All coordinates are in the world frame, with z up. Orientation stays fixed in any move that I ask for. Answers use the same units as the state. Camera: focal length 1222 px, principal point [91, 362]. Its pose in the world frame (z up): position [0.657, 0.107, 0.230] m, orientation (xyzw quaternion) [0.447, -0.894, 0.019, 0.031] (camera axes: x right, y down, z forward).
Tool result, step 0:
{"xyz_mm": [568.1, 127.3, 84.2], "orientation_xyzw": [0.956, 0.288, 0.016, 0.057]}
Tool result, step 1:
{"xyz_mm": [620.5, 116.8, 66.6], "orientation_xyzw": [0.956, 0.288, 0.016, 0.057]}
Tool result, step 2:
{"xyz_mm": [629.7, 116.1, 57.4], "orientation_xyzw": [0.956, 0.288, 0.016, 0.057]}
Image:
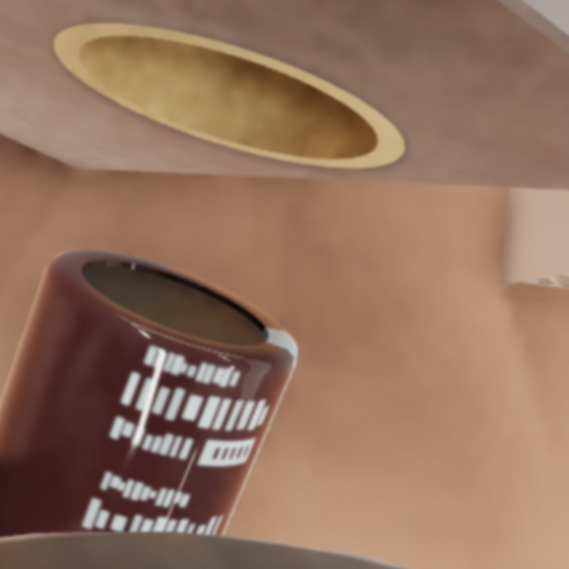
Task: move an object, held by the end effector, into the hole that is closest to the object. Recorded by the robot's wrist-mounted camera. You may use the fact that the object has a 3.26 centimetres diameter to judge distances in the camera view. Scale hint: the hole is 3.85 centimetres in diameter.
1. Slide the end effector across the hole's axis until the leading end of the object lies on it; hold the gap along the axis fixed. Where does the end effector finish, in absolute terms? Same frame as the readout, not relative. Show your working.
Now at [629.7, 116.1, 57.4]
Move by [1.2, 0.9, -2.1]
x: 629.7 + 1.2 = 630.9
y: 116.1 + 0.9 = 117.0
z: 57.4 - 2.1 = 55.3
Answer: [630.9, 117.0, 55.3]
